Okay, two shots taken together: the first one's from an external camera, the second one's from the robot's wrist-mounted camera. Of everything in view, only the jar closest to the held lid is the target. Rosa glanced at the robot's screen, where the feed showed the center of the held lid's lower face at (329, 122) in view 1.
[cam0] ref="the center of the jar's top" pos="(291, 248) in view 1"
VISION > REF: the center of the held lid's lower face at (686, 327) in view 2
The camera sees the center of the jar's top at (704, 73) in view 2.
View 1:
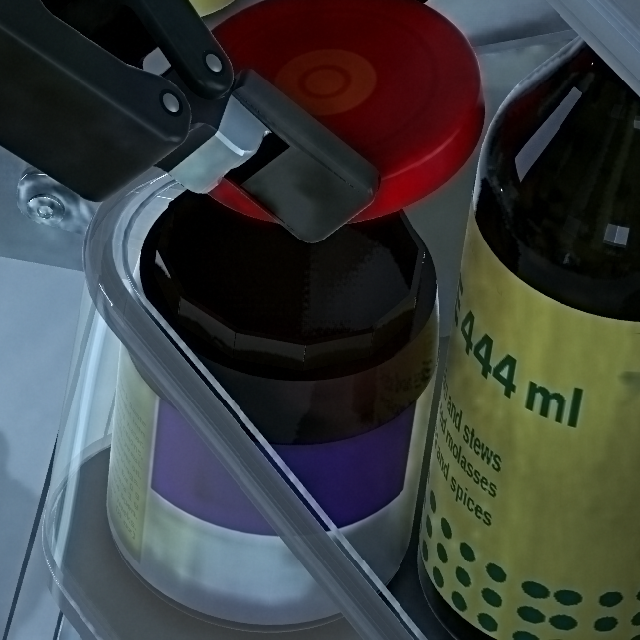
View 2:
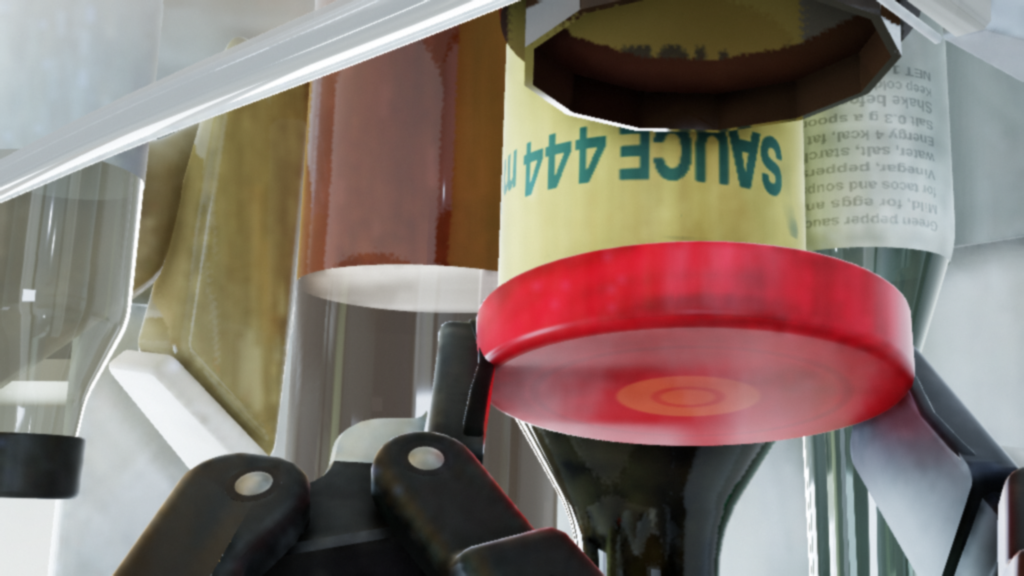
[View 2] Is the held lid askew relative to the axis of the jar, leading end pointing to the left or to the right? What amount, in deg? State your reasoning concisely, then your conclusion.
Leading end at (686, 327)
10 mm back along its center line: (687, 390)
If it were straight, that would be at (686, 393)
The difference has a component of 1.0 px to the right
At about 6.78 px/mm, that's 1.0 / 6.78 = 0.1 mm
Its rear end leans asin(0.1 / 10) = 1° that way, so its leading end points to the left
Answer: left, 1 degree

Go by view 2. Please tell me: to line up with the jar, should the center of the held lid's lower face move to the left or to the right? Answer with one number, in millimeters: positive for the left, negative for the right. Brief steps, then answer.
Leading end at (686, 327), jar at (704, 73)
Gap along the axis ≈ 39.3 mm
Pushed straight on, it lands at (684, 82)
Its miss has a component of 19.5 px to the left
Scale that way ≈ 6.47 px/mm
Offset = 19.5 / 6.47 = 3.0 mm
Answer: -3.0

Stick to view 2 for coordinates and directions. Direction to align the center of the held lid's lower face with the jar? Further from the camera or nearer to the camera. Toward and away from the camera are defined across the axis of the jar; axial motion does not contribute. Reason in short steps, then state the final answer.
View 2: leading end at (686, 327), jar at (704, 73)
View 1: leading end at (329, 122), jar at (291, 248)
Let g be the gap along the axis, d the offset away from view 2's camera, and s the offset to the right in view 2
s ≈ -3.0 mm
In view 2 it looks 37.8 mm out along the axis: 0.93 g + 0.37 d = 37.8
In view 1 it looks 3.9 mm across the axis (right is positive): 0.99 d - 0.11 s = 3.9
Solving: g = 39.2 mm, d = 3.6 mm
Answer: nearer

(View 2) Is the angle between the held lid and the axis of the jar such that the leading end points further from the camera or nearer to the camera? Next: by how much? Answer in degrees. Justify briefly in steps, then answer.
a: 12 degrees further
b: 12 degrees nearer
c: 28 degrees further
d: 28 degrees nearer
Leading end at (686, 327)
10 mm back along its center line: (687, 390)
If it were straight, that would be at (686, 393)
The difference has a component of 1.1 px nearer to the camera
At about 0.56 px/mm, that's 1.1 / 0.56 = 2.0 mm
Its rear end leans asin(2.0 / 10) = 12° that way, so its leading end points further from the camera
Answer: a
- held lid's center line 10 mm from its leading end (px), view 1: (325, 85)
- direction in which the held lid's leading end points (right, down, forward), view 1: [0.13, 0.74, 0.66]
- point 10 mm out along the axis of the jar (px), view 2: (704, 135)
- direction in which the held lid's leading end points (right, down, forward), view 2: [0.04, -0.93, 0.38]
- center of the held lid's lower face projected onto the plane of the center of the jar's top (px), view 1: (308, 259)

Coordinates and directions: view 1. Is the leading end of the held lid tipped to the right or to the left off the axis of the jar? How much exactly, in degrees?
right, 12 degrees

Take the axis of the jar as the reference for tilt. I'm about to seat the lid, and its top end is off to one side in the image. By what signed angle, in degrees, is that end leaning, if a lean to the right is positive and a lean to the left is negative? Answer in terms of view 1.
-12°

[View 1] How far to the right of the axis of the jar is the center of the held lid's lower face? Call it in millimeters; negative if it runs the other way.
3.9

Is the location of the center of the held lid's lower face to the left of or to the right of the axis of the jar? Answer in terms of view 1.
right
